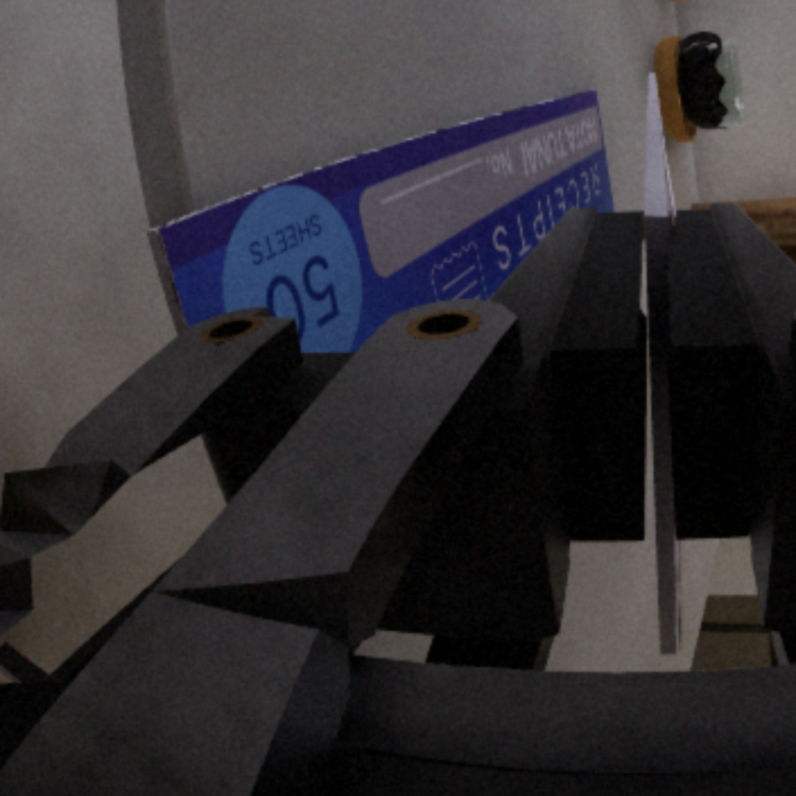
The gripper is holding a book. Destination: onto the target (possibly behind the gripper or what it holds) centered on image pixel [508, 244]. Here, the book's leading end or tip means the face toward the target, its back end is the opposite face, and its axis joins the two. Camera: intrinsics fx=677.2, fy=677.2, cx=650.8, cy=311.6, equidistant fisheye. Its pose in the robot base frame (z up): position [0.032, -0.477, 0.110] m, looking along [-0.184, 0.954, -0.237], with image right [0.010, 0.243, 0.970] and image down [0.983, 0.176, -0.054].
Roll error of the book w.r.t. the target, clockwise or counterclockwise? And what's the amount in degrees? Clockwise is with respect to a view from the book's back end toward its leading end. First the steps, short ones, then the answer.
Across its leading end, its midline runs from (647, 101) to (655, 346)
Matched to the target, that would run from (647, 100) to (655, 349)
So it's rolled about 3° counterclockwise
Final answer: Counterclockwise, 3°
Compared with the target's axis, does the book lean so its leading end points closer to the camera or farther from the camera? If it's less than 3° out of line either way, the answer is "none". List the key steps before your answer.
If it were straight, the book would be seen about 77° from end-on
It's seen about 90° from end-on
Its back end leans 90 - 77 = 13° farther from the camera, so its leading end points closer to the camera
Final answer: Closer
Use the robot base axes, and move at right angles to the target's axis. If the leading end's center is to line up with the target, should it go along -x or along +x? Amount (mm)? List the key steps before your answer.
Move down in the image ≈ 0.1 mm, along [0.95, 0.31, 0.00]
Move farther from the camera ≈ -11.3 mm, along [-0.31, 0.95, 0.00]
x: 0.1 × 0.95 + -11.3 × -0.31 = 3.6 mm
Final answer: +x, 3.6 mm
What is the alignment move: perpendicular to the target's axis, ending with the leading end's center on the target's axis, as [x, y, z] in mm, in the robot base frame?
[3.6, -10.7, 0.0]
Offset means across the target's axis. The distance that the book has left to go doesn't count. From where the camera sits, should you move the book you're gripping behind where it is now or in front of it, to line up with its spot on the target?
In front
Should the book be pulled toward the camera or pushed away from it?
pulled
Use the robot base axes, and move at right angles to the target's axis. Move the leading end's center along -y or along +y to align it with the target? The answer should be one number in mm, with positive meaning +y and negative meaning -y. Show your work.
Move down in the image ≈ 0.1 mm, along [0.95, 0.31, 0.00]
Move farther from the camera ≈ -11.3 mm, along [-0.31, 0.95, 0.00]
y: 0.1 × 0.31 + -11.3 × 0.95 = -10.7 mm
Final answer: -10.7
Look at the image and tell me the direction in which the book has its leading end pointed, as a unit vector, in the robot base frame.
[0.02, -0.23, -0.97]
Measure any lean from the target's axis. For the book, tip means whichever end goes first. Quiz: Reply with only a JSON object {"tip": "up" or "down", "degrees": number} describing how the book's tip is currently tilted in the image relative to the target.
{"tip": "up", "degrees": 3}
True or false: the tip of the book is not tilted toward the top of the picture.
False
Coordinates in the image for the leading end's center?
(652, 230)
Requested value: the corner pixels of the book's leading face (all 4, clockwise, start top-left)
(648, 73), (653, 234), (660, 654), (644, 216)
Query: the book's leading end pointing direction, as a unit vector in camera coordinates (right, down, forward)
[-1.00, 0.03, 0.01]
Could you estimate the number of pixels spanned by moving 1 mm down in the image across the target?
2.8
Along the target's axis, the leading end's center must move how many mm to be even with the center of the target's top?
50.8 mm
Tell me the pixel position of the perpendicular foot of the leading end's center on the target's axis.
(644, 231)
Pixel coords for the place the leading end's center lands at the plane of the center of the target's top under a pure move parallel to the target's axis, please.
(521, 242)
